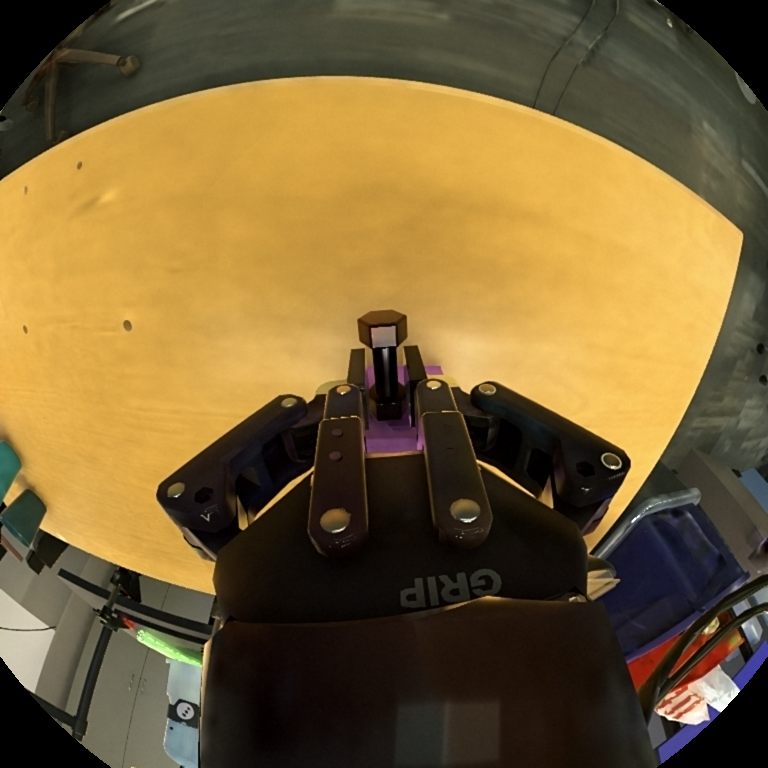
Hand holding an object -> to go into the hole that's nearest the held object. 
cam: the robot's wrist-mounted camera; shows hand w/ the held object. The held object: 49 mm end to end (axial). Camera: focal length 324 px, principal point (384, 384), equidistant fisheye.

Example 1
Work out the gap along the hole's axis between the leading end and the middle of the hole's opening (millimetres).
1.4 mm
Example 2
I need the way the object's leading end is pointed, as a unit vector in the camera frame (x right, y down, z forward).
[0.06, 0.85, 0.52]
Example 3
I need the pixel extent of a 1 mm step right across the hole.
2.0
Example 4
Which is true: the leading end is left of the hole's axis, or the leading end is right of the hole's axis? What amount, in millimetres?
left, 8.7 mm
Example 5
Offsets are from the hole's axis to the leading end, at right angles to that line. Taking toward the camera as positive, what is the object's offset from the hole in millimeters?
-1.4 mm
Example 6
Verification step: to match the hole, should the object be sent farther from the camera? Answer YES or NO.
NO
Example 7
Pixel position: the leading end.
(388, 410)
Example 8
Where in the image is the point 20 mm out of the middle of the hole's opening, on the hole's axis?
(408, 379)
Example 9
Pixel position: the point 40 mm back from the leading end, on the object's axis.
(383, 336)
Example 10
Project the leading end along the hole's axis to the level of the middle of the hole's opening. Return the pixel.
(388, 412)
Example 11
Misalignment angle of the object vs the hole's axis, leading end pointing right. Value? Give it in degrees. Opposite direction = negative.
4
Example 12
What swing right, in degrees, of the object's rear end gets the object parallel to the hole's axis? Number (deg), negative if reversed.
4
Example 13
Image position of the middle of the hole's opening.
(406, 415)
